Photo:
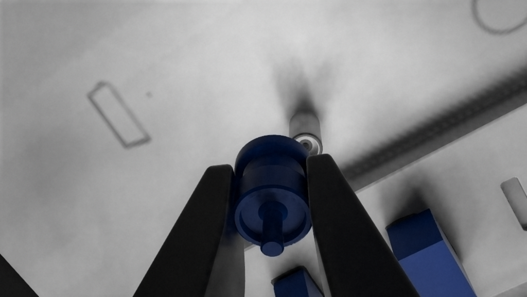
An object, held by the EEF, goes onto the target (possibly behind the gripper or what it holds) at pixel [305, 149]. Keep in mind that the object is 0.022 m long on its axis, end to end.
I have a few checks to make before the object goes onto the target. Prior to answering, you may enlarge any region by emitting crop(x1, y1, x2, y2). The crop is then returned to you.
crop(150, 0, 430, 280)
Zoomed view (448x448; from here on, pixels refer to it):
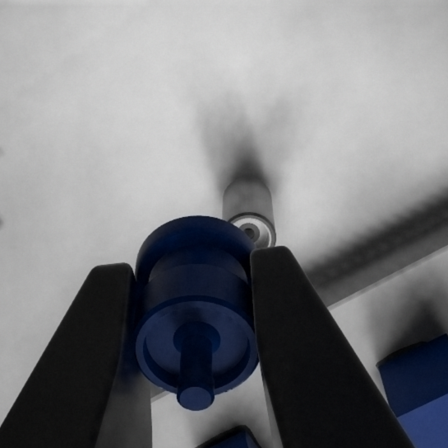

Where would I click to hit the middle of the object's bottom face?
[198, 266]

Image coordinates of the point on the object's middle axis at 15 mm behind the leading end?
[196, 349]

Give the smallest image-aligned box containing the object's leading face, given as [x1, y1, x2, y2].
[136, 213, 261, 317]

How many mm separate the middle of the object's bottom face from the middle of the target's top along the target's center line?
32.4 mm

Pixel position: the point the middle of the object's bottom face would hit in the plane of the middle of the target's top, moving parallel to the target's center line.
[206, 176]

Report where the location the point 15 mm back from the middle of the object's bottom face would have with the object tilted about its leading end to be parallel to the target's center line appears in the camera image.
[193, 328]

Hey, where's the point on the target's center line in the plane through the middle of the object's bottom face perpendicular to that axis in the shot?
[252, 344]

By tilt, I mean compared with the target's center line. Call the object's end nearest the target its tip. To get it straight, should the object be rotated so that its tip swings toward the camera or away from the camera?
Away from the camera

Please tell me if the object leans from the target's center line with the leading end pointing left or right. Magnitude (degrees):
Left, 1°

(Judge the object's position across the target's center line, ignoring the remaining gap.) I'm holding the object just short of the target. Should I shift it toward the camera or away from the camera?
I should shift it away from the camera.

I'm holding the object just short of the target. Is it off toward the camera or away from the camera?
It's off toward the camera.

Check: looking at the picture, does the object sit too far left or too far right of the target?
Too far left

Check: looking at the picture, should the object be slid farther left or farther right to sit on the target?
Farther right
